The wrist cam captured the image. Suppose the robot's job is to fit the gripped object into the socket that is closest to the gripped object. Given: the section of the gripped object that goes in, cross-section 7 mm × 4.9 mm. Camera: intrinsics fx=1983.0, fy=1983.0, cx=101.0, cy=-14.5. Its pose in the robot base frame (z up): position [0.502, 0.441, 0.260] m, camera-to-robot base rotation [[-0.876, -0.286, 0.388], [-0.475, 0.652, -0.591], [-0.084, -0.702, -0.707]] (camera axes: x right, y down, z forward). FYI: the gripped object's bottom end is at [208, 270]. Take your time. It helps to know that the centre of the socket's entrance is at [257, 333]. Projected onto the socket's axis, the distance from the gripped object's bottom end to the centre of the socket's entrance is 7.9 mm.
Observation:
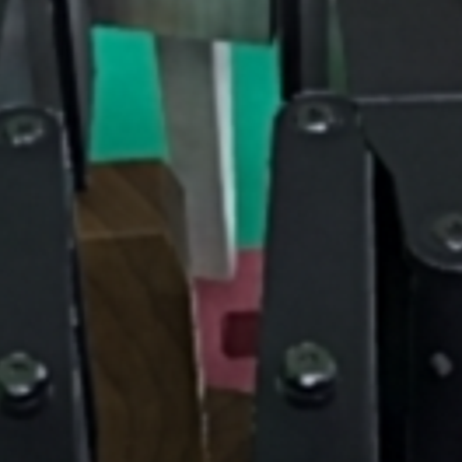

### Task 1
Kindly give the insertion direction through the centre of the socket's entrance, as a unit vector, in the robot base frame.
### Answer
[0.00, 0.00, -1.00]
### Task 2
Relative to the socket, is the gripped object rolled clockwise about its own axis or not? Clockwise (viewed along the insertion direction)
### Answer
yes
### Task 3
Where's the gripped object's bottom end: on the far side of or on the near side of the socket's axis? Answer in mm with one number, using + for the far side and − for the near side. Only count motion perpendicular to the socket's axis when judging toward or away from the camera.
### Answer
5.0
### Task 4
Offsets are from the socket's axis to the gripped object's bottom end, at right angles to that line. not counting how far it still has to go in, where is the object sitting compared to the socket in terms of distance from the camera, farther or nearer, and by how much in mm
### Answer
farther, 5.0 mm
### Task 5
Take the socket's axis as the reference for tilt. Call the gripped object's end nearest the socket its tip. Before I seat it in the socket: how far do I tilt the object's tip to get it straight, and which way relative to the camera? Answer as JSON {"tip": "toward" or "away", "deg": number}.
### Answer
{"tip": "toward", "deg": 10}
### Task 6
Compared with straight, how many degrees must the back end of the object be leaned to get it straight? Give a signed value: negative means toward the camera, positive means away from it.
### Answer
+10°
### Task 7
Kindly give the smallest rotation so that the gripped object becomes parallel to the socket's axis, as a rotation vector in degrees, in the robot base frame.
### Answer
[8, 5, 0]
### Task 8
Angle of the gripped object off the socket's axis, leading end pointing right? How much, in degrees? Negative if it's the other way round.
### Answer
0
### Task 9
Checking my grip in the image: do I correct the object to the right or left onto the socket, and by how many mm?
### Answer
Right, 6.0 mm
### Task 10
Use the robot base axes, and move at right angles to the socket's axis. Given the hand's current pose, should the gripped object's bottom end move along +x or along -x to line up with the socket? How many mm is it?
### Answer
7.6 mm -x
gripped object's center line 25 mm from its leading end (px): [201, 177]
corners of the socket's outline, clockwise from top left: [219, 311], [291, 307], [296, 355], [222, 359]
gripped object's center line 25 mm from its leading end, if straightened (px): [199, 149]
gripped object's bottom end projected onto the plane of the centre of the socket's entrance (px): [211, 305]
